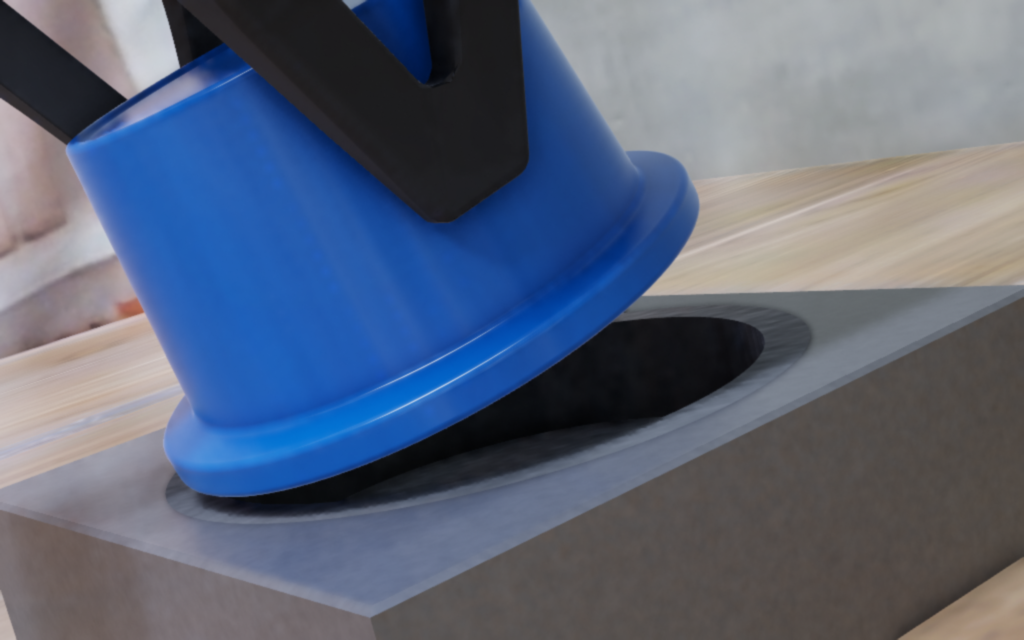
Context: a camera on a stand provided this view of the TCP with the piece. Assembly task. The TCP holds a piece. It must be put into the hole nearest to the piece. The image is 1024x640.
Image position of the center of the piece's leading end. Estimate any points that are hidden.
[435, 324]

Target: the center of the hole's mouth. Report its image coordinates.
[486, 399]

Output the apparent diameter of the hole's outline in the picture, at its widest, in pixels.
571

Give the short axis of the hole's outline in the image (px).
125

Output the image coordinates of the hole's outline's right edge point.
[756, 328]

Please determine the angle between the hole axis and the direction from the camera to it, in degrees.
78

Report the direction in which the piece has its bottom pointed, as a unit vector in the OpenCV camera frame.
[0.45, 0.84, 0.30]

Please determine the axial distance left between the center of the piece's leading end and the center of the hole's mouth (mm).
14

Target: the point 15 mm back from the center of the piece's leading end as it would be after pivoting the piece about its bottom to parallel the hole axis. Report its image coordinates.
[409, 221]

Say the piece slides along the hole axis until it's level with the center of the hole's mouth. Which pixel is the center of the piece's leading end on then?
[460, 417]

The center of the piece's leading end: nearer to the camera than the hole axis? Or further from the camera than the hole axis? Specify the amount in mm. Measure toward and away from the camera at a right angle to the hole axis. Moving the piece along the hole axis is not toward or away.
7 mm nearer

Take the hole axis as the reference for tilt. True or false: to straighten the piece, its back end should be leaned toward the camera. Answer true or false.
false

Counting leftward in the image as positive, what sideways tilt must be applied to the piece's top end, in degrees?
-14°

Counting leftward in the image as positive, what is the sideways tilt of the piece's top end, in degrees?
14°
